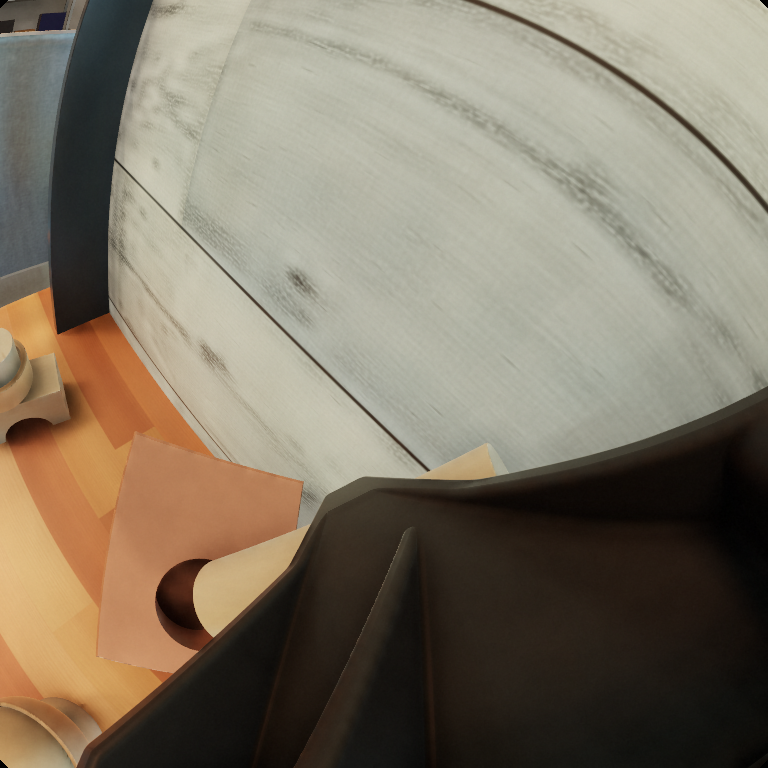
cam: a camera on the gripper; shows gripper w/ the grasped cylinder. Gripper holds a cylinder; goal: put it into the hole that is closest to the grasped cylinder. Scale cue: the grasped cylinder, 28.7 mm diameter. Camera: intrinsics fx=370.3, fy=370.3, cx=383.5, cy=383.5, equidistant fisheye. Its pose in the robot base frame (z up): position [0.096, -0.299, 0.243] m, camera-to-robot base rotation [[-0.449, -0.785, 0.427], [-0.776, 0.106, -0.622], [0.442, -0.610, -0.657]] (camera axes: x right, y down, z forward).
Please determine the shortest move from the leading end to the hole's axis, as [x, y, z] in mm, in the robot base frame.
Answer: [-1.1, 8.2, -0.4]
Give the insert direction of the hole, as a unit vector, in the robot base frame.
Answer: [0.32, 0.00, -0.95]
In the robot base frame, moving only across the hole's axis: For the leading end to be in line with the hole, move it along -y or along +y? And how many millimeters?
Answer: +y, 8.2 mm
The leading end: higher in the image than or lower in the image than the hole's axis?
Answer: higher
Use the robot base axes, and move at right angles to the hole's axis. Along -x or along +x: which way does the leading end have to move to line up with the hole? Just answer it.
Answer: -x
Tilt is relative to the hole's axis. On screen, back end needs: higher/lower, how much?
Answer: Lower, 19°
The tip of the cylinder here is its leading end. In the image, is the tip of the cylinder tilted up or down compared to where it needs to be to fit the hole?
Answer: down
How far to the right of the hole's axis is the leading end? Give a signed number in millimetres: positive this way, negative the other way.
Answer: 7.3
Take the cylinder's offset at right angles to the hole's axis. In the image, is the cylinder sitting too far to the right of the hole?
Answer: Yes
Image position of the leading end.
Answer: (230, 602)
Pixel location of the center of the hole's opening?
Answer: (204, 606)
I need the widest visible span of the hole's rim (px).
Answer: 98 px
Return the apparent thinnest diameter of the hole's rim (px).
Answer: 90 px
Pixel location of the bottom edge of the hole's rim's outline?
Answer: (205, 651)
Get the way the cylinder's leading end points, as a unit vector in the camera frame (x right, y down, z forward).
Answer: [-0.84, 0.48, 0.27]
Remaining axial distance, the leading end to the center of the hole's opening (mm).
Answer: Unclear from nearly end-on: probably 0 to 13 mm. A look from the side would help.
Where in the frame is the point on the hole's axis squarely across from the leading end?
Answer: (208, 613)
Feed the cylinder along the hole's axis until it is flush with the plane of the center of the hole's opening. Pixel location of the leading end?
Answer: (225, 596)
